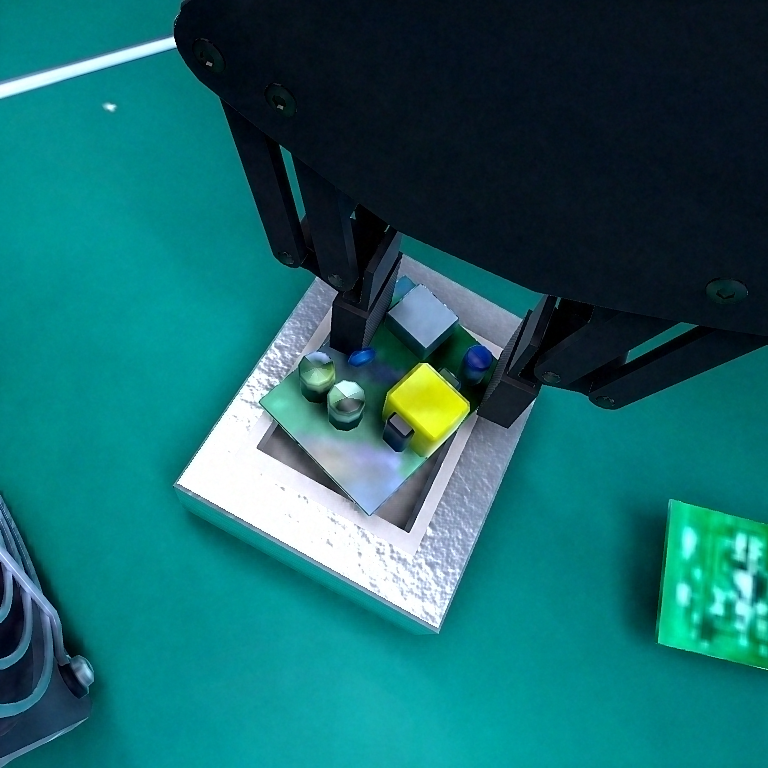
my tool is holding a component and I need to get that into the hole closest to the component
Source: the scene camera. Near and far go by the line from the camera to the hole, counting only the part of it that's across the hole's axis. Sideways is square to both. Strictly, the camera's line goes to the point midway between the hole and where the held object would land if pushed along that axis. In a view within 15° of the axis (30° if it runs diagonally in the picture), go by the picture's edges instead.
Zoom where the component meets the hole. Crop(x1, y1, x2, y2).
crop(180, 240, 590, 650)
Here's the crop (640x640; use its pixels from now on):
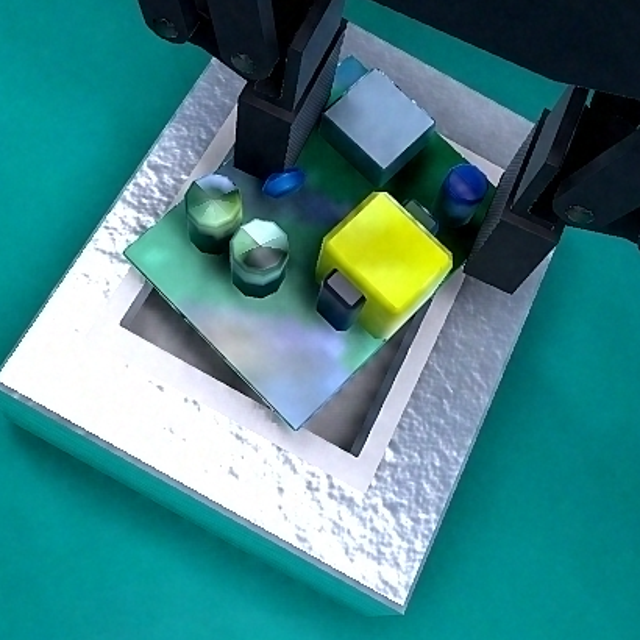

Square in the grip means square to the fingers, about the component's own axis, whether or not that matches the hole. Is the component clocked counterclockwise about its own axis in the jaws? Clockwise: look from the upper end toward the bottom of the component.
No

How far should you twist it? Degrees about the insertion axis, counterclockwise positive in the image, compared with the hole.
+18

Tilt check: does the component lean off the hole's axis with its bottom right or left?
Right

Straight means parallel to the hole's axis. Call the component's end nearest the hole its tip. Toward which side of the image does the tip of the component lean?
Right

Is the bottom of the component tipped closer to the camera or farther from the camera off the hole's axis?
Farther

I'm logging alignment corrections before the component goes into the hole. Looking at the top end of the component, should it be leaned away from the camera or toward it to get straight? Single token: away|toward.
away

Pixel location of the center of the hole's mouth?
[316, 249]

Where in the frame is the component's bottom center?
[324, 232]

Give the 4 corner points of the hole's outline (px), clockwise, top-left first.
[280, 69], [487, 183], [358, 458], [117, 324]

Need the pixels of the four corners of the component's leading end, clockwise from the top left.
[122, 254], [350, 57], [517, 210], [295, 433]

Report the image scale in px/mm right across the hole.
6.4

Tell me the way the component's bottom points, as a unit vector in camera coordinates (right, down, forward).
[-0.08, 0.33, 0.94]

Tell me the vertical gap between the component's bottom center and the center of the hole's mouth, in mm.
6.8 mm

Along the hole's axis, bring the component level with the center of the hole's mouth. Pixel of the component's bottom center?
[315, 248]

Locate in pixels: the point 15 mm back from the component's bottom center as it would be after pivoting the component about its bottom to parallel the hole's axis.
[348, 190]
